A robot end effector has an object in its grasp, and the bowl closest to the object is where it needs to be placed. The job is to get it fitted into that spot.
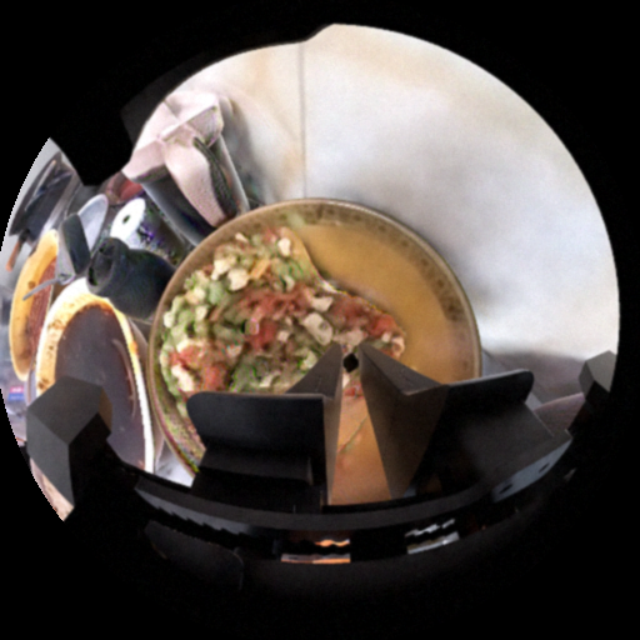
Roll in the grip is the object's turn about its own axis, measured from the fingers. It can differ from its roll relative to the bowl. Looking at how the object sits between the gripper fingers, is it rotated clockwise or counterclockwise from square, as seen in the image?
Counterclockwise

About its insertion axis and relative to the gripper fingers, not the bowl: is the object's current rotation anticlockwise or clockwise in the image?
anticlockwise

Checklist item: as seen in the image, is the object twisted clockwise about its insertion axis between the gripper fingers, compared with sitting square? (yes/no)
No

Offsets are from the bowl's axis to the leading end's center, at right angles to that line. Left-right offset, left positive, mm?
-20.0 mm

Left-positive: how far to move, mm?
20.0 mm

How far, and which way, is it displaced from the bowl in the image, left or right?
20.0 mm right
